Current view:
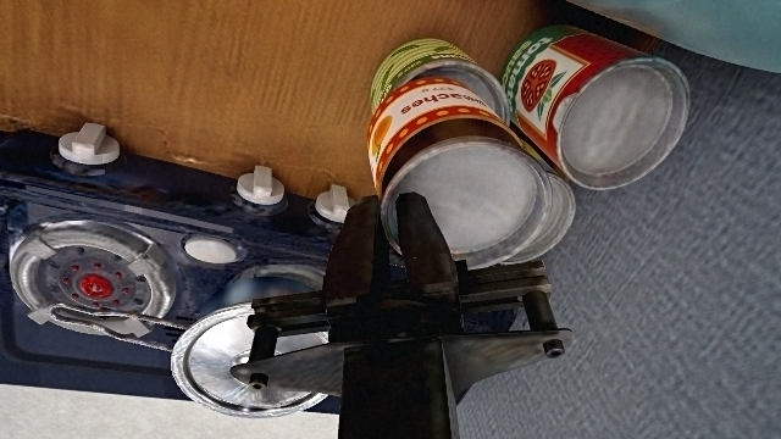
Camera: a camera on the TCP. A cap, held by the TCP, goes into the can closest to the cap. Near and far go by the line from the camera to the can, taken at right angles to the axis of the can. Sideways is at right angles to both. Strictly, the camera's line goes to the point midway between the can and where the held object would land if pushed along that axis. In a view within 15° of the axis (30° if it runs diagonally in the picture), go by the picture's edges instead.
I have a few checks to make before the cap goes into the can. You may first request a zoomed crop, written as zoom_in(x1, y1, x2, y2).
zoom_in(300, 40, 560, 300)
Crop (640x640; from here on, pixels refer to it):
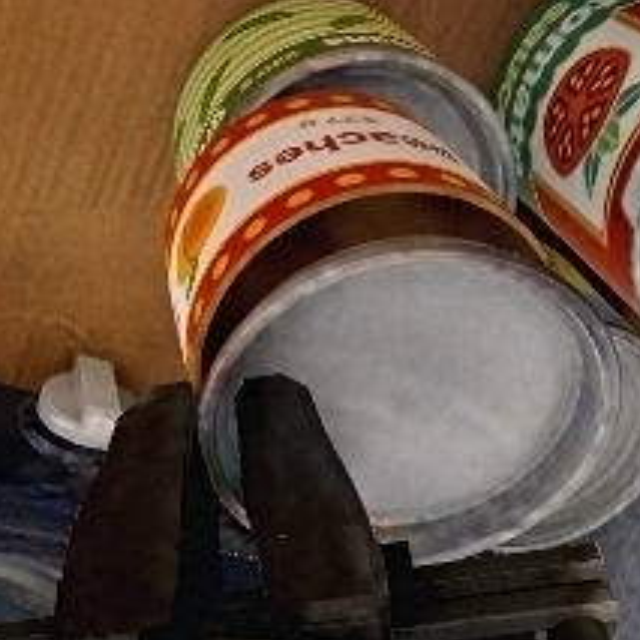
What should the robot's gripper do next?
Swing the cap's tail end 9 degrees to the right and 5 degrees toward the viewer, pivoting on its leading end. Then guide it straight in.
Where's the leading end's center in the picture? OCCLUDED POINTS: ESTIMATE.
(399, 393)
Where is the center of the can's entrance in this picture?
(381, 366)
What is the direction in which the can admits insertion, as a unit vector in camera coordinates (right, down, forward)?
[-0.14, -0.54, 0.83]
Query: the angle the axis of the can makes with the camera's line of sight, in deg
33 degrees
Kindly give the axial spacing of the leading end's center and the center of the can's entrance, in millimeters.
9.1 mm
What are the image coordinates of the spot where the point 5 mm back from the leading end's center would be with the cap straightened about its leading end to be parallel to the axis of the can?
(408, 408)
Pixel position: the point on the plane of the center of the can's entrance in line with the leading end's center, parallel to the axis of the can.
(385, 366)
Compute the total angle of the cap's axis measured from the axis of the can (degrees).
10 degrees
